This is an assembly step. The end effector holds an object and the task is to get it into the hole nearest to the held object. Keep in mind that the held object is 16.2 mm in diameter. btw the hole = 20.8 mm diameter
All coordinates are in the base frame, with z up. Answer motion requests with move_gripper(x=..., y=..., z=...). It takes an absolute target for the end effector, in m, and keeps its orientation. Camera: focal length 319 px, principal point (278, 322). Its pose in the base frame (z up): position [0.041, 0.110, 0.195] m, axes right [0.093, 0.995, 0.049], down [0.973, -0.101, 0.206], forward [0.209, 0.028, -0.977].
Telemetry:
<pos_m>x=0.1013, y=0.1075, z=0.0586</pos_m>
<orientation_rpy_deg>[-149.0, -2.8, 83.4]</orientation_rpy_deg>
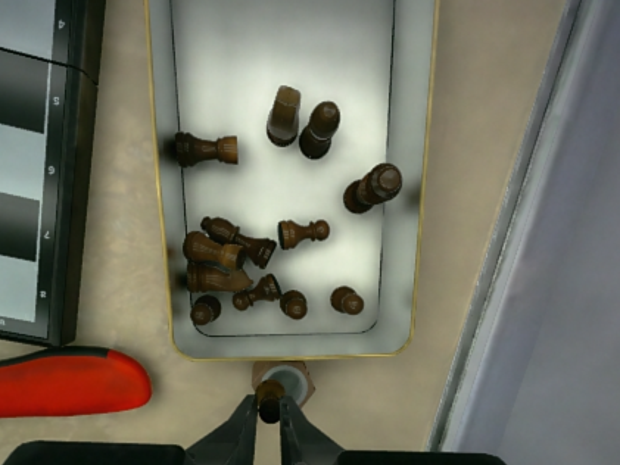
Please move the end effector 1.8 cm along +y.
move_gripper(x=0.1013, y=0.1255, z=0.0586)
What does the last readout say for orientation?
[-149.0, -2.8, 83.4]
